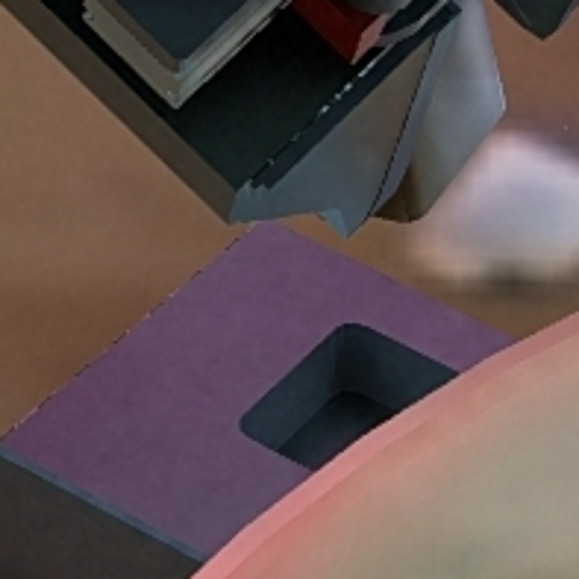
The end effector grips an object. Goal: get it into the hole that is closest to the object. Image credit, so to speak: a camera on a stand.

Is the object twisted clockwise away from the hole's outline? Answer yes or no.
No
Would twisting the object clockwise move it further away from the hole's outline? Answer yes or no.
No
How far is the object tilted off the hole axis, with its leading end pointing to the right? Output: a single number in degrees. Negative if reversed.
13
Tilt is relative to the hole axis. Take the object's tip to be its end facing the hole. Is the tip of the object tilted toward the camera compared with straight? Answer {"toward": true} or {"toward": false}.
{"toward": true}
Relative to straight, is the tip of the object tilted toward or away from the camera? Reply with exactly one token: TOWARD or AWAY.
TOWARD
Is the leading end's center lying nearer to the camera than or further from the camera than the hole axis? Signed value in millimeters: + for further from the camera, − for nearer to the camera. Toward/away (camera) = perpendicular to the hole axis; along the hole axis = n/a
0.6
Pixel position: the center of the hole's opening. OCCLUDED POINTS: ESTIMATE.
[385, 420]
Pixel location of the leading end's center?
[367, 143]
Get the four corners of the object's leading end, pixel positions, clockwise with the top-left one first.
[323, 65], [525, 105], [415, 225], [209, 181]
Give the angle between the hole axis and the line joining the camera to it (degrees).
48 degrees
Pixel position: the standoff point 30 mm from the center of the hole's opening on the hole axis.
[397, 178]
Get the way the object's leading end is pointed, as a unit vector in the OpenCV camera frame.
[0.16, 0.77, 0.62]
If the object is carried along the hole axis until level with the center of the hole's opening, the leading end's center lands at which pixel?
[355, 414]
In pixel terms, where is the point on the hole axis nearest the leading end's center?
[399, 149]
